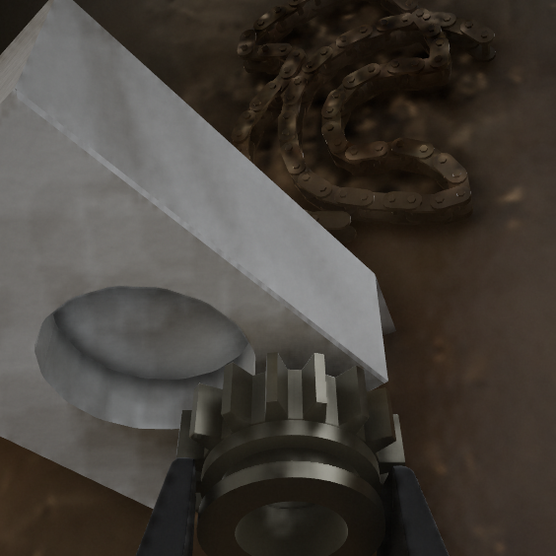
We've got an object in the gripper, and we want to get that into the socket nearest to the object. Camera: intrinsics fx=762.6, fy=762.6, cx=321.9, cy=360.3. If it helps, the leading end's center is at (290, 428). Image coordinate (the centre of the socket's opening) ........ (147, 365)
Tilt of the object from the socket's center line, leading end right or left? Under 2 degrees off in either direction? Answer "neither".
neither
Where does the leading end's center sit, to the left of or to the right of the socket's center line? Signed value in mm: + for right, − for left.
26
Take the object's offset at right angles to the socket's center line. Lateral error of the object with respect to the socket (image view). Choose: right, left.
Right
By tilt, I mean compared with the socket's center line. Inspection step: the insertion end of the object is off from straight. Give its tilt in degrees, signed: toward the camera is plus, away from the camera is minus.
-4°
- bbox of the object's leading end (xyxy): [181, 351, 398, 491]
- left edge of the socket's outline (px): (35, 358)
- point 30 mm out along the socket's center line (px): (126, 509)
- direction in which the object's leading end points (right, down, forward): [-0.04, -0.70, 0.71]
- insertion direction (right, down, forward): [-0.04, -0.75, 0.66]
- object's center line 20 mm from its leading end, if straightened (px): (291, 527)
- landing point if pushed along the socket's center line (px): (289, 380)
